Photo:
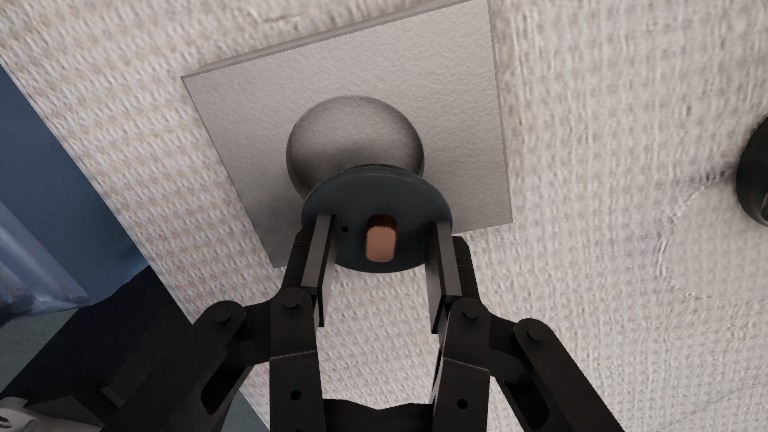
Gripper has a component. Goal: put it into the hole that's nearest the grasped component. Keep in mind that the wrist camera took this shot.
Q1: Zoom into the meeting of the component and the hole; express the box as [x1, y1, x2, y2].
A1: [180, 50, 530, 400]
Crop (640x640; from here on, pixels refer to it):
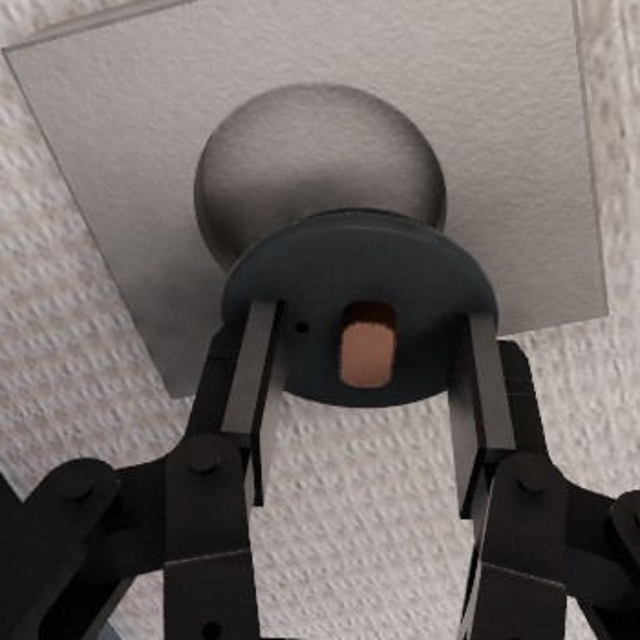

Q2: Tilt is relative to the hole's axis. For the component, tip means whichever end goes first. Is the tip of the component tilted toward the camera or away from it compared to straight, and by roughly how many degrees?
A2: Toward the camera, 16°

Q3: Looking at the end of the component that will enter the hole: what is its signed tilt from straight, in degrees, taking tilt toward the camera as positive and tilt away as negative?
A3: 16°

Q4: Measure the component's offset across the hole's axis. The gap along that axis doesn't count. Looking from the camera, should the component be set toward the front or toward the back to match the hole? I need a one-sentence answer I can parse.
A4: It should be set toward the front.

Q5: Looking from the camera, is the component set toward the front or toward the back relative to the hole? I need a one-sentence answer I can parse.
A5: It is set toward the back.

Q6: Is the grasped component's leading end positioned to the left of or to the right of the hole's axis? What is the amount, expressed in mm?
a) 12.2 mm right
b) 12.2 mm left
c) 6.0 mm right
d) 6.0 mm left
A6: a

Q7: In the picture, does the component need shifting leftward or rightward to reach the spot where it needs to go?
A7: It needs shifting leftward.
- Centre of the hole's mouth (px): (320, 209)
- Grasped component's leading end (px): (361, 288)
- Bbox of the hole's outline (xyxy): [194, 81, 447, 316]
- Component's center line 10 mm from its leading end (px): (359, 321)
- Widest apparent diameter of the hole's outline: 255 px
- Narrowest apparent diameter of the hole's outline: 232 px
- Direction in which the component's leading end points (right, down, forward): [0.03, -0.73, 0.68]
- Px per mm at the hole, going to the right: 4.0
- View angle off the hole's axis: 24 degrees
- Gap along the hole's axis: 21.8 mm
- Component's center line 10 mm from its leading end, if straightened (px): (360, 311)
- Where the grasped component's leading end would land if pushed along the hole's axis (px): (364, 246)
